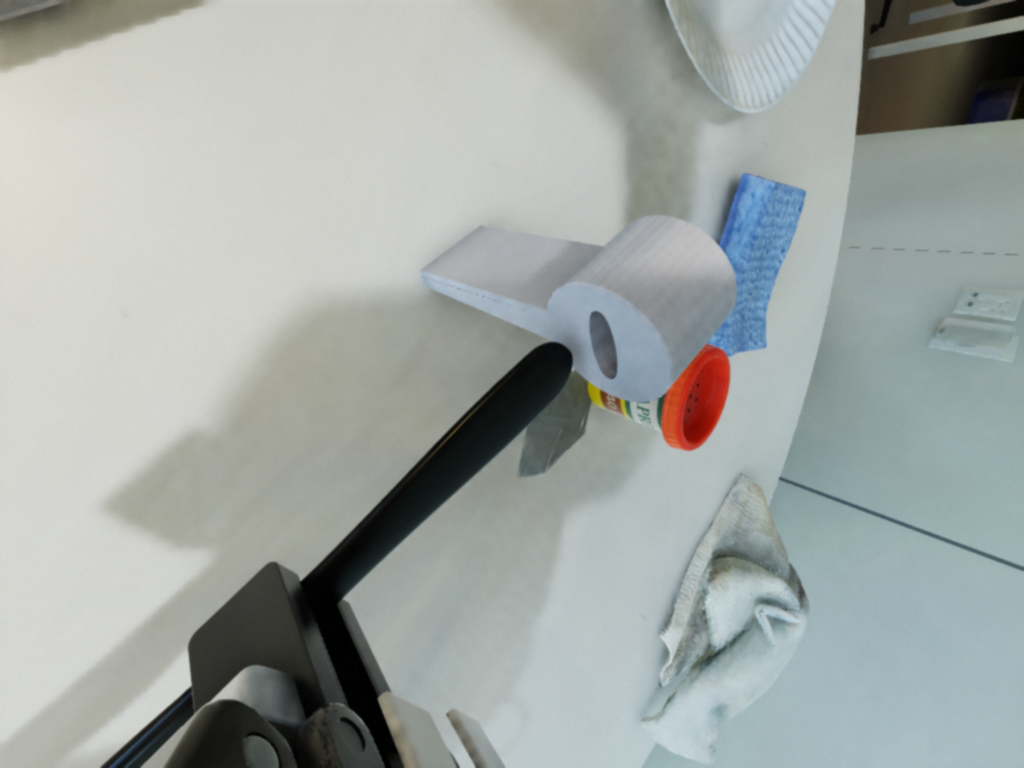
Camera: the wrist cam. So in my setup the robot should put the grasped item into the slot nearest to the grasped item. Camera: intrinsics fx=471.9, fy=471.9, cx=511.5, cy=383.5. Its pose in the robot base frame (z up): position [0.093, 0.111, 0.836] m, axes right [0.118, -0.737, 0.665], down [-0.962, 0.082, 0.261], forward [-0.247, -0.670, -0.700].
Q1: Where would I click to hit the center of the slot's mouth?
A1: (603, 347)
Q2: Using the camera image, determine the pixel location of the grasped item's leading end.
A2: (569, 352)
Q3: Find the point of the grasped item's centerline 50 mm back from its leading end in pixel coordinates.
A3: (422, 492)
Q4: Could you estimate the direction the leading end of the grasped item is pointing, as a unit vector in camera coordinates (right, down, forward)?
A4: [0.71, -0.67, 0.24]
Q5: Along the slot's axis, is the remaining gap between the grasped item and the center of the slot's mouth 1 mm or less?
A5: no
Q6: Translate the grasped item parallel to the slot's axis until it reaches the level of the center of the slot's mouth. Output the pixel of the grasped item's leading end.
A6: (582, 338)
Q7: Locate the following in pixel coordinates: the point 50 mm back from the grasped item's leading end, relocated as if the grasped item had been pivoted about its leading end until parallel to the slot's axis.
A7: (426, 495)
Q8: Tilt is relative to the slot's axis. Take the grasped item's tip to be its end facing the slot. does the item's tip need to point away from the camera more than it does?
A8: yes
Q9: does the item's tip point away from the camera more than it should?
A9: no
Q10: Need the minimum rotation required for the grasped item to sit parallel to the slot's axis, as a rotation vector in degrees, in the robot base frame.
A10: [6, 4, -5]
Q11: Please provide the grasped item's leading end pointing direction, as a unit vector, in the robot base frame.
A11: [0.66, -0.74, 0.13]
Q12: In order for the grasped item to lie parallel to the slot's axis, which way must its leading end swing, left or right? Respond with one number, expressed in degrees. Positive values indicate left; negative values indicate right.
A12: 1
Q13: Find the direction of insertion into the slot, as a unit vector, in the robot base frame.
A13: [0.60, -0.80, 0.00]
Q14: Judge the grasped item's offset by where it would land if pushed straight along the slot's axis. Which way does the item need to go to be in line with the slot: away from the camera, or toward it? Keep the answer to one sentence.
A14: It needs to go toward the camera.
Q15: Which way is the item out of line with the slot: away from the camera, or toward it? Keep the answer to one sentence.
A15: It is out of line away from the camera.
